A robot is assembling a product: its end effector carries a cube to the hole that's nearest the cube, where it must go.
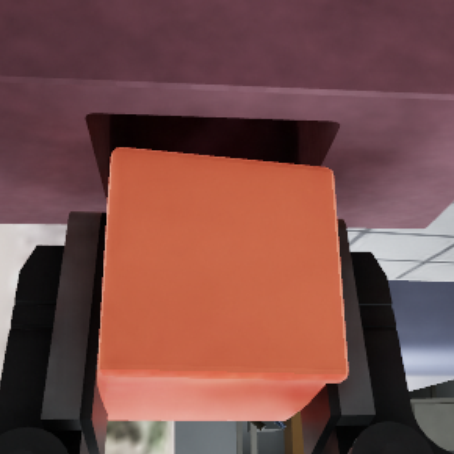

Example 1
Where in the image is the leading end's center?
[209, 205]
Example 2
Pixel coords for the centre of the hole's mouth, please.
[210, 169]
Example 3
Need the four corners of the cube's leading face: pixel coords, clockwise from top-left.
[111, 142], [335, 165], [280, 250], [104, 238]
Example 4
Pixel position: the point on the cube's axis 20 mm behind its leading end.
[209, 312]
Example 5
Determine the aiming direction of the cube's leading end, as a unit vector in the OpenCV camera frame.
[-0.04, -0.92, 0.38]
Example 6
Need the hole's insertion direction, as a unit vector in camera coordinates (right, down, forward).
[-0.04, -0.96, 0.28]
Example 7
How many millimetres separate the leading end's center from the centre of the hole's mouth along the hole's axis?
6 mm
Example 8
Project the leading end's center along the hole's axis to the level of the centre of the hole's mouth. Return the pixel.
[209, 173]
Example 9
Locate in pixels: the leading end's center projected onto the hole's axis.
[210, 201]
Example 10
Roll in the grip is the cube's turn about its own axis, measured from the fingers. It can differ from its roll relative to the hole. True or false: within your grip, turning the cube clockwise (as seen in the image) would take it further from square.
True
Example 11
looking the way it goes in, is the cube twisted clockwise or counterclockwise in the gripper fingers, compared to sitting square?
clockwise
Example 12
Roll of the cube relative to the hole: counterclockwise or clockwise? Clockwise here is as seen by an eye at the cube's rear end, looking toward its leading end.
clockwise
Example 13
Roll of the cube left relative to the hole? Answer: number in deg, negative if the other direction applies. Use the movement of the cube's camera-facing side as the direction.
-7
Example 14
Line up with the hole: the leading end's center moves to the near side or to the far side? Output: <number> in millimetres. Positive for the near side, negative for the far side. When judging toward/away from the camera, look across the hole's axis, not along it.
+2
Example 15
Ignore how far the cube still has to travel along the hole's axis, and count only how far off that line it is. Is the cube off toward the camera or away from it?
away
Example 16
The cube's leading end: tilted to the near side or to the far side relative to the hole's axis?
far side
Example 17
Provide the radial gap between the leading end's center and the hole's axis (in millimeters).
2
